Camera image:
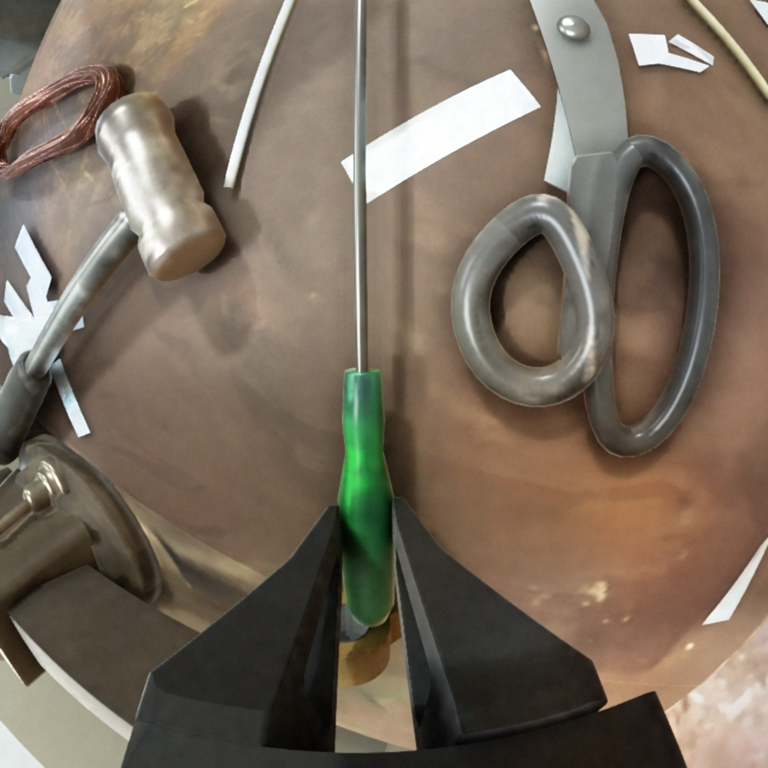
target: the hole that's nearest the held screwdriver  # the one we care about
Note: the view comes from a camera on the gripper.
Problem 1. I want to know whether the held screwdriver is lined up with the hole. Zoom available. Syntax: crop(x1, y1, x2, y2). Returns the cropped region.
crop(290, 480, 480, 670)
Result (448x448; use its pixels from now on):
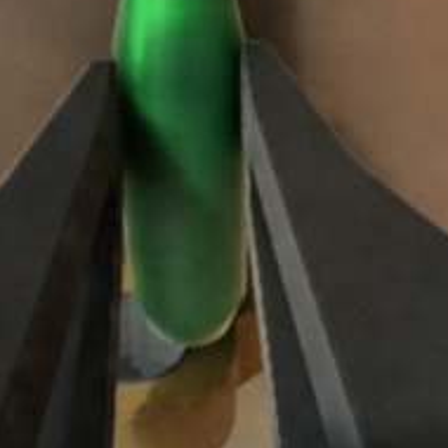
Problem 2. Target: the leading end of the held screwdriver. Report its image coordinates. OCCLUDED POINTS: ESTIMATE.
(190, 320)
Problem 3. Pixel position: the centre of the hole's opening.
(128, 336)
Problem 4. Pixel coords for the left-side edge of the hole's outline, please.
(70, 336)
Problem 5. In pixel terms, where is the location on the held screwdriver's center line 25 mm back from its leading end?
(185, 206)
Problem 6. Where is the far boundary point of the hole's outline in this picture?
(127, 295)
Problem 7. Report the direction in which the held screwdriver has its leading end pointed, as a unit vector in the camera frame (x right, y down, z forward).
[0.01, 0.97, 0.26]
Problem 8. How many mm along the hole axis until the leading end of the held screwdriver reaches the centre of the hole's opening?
1.3 mm
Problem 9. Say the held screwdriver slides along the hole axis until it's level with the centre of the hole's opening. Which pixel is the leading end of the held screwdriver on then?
(190, 325)
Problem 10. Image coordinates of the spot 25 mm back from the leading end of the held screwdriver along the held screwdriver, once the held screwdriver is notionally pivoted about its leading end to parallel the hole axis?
(188, 206)
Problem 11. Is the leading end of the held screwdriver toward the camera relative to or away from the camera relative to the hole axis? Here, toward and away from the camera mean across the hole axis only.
Away
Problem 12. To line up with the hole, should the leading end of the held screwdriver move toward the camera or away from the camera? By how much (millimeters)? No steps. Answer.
1.9 mm toward
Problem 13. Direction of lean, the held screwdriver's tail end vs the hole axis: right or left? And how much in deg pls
1° left
